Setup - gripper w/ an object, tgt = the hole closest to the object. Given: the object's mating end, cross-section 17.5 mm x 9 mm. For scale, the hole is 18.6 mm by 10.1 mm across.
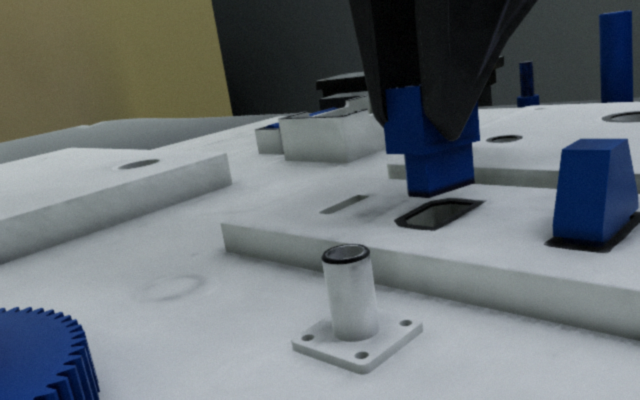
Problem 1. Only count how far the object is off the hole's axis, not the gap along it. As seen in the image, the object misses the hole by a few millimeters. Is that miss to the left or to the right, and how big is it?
To the right, 0.9 mm

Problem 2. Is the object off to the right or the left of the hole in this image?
The right

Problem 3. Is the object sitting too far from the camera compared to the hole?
Yes

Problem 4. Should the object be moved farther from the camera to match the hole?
No

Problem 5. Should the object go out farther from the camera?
No

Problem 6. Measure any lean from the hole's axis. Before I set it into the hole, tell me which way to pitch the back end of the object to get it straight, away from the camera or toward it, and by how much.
Toward the camera by 4.4°
